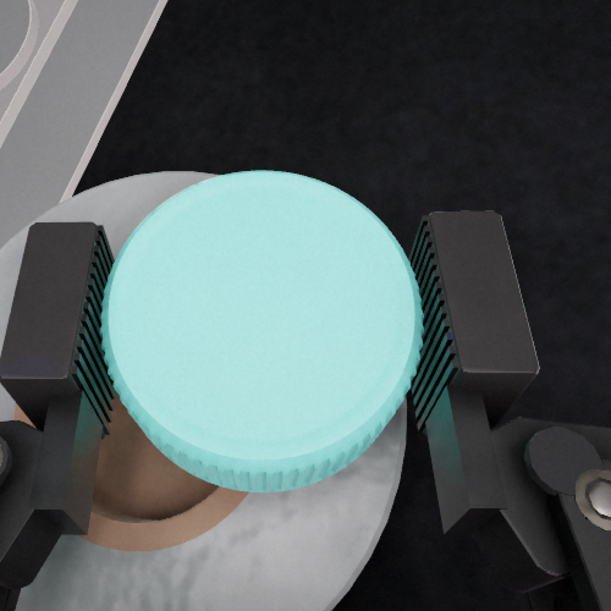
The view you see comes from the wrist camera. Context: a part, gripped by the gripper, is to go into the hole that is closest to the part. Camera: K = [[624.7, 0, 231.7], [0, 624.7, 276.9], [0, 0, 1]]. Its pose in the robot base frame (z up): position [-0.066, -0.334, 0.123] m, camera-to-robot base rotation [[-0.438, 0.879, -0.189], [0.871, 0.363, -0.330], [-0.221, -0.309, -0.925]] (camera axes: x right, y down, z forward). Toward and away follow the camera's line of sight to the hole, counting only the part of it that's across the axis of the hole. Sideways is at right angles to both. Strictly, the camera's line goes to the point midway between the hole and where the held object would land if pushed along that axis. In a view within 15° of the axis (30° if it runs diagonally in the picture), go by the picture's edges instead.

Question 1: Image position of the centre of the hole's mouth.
(141,399)

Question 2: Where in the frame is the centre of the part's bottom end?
(260,343)

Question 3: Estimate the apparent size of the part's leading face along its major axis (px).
285

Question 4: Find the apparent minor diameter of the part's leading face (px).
272

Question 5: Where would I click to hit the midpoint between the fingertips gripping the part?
(260,231)

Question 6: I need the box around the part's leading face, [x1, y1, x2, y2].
[119, 219, 404, 491]

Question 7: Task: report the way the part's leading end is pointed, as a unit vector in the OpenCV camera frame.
[0.05, 0.39, 0.92]

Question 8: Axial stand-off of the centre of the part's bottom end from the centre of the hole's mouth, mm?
17 mm

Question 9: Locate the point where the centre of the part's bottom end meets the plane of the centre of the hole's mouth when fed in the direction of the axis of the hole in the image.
(281,368)

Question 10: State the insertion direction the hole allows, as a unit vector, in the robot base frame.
[0.00, 0.00, -1.00]

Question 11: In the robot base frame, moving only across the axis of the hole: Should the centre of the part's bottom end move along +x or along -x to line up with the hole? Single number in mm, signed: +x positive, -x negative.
13

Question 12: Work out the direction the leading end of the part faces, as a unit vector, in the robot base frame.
[0.15, -0.12, -0.98]

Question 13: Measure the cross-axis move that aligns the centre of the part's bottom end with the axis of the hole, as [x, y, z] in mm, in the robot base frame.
[13.2, -17.5, 0.0]

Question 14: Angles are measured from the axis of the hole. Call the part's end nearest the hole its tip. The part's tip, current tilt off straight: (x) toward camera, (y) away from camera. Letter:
y

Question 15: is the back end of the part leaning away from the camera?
no

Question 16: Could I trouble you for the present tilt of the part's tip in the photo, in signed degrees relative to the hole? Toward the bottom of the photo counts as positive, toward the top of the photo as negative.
+9°

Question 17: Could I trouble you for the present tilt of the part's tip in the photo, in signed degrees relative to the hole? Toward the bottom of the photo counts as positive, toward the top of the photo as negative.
+9°

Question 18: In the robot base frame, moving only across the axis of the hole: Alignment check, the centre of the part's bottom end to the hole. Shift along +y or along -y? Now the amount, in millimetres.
17 mm -y

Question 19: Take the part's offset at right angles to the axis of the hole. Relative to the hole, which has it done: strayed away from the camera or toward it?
toward
